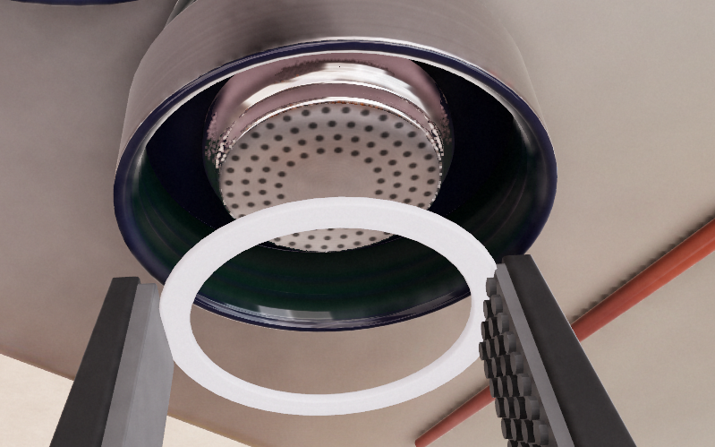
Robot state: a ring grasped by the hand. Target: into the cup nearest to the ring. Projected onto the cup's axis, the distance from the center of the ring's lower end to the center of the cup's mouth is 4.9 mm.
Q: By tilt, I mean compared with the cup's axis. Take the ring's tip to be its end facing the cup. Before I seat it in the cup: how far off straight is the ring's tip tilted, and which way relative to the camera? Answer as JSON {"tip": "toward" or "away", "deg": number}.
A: {"tip": "away", "deg": 5}
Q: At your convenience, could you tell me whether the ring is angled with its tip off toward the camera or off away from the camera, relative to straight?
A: Away
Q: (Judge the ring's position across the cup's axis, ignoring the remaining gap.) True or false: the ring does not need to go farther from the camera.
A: True
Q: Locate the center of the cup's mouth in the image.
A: [331, 218]
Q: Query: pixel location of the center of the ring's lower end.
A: [329, 317]
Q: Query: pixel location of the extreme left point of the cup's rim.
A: [128, 232]
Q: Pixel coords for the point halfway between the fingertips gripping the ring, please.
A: [320, 300]
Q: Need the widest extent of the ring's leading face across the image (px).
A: 345 px
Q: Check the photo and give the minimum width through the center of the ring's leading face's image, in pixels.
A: 210 px
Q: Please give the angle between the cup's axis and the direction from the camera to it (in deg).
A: 50°
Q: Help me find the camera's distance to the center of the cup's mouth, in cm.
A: 12.0 cm
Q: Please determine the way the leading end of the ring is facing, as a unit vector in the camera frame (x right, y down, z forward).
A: [-0.02, -0.70, 0.71]
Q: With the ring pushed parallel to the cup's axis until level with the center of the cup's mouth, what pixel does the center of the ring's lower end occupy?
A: [328, 294]
